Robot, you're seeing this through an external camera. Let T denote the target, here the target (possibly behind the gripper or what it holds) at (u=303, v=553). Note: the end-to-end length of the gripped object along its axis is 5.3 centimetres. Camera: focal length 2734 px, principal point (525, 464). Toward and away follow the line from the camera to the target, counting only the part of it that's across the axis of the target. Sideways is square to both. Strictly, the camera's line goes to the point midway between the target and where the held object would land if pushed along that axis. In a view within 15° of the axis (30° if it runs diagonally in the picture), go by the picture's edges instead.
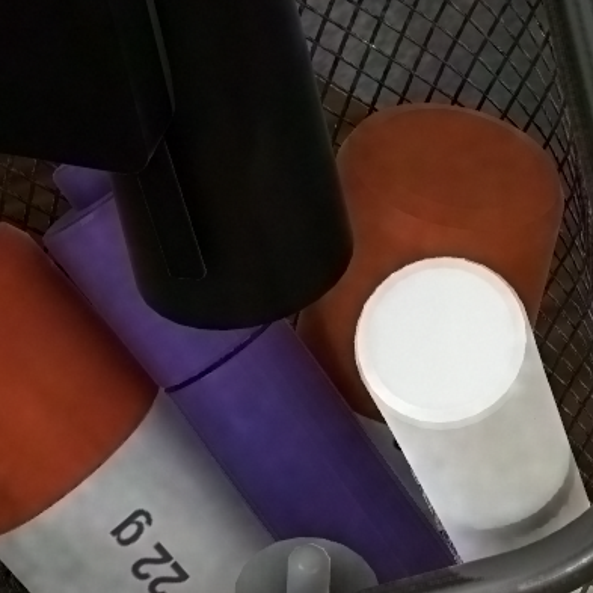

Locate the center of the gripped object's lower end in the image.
(245, 259)
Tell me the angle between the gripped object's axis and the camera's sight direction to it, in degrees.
53 degrees
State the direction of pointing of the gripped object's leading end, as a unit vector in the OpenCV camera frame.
[0.13, 0.72, 0.68]
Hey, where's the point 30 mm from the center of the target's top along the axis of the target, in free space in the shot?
(198, 342)
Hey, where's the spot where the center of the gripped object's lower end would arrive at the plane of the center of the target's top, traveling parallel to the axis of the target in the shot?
(381, 553)
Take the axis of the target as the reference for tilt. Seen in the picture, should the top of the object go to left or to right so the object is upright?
left
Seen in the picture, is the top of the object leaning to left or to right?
right
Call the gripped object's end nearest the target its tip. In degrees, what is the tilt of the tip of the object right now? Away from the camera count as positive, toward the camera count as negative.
-3°
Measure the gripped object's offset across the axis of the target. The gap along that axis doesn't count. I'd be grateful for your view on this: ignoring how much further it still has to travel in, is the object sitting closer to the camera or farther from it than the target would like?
closer
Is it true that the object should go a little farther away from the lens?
Yes
